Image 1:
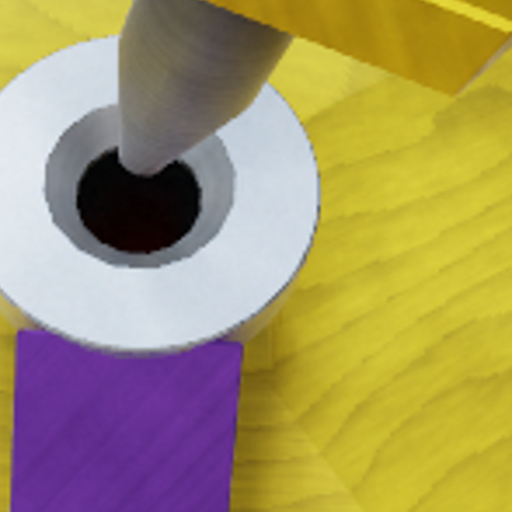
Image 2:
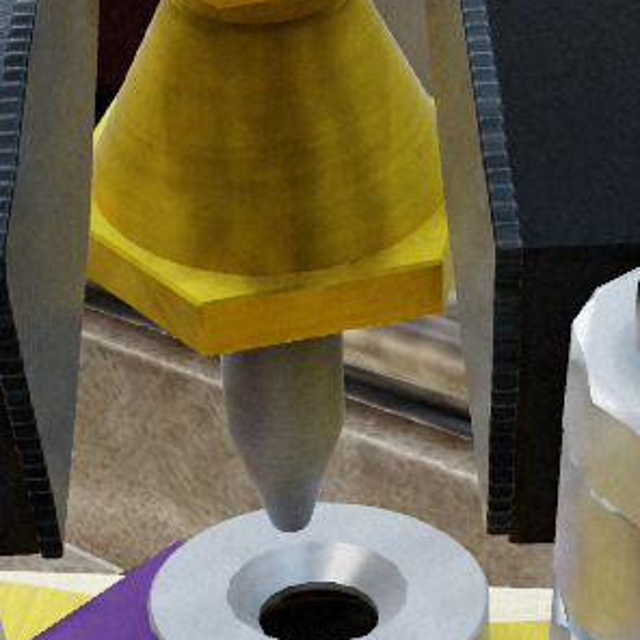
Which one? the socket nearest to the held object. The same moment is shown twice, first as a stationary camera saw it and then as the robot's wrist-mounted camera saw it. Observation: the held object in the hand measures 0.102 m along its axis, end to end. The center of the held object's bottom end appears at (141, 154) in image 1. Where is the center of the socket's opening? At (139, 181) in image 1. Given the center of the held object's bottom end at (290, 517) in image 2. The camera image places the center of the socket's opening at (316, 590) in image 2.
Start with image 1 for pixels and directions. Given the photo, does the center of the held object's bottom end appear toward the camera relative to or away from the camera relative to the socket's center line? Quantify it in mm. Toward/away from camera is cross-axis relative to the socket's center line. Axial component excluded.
toward, 1.9 mm

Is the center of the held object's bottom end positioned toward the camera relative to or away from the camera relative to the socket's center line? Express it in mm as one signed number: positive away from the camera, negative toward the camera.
-1.9

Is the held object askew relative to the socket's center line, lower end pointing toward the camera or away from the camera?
toward

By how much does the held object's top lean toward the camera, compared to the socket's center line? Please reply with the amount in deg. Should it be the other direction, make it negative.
-2

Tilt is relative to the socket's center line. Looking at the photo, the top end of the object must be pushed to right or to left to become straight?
left

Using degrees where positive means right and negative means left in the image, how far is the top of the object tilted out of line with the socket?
14°
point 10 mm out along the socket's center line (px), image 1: (143, 114)
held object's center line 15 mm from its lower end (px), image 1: (205, 31)
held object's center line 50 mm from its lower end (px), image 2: (263, 27)
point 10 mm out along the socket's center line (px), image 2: (311, 492)
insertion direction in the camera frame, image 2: [0.08, 0.93, 0.36]
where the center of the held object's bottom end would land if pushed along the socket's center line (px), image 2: (294, 590)
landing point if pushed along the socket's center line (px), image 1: (138, 202)

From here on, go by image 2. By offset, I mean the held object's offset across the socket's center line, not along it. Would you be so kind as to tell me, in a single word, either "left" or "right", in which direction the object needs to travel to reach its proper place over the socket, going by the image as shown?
right
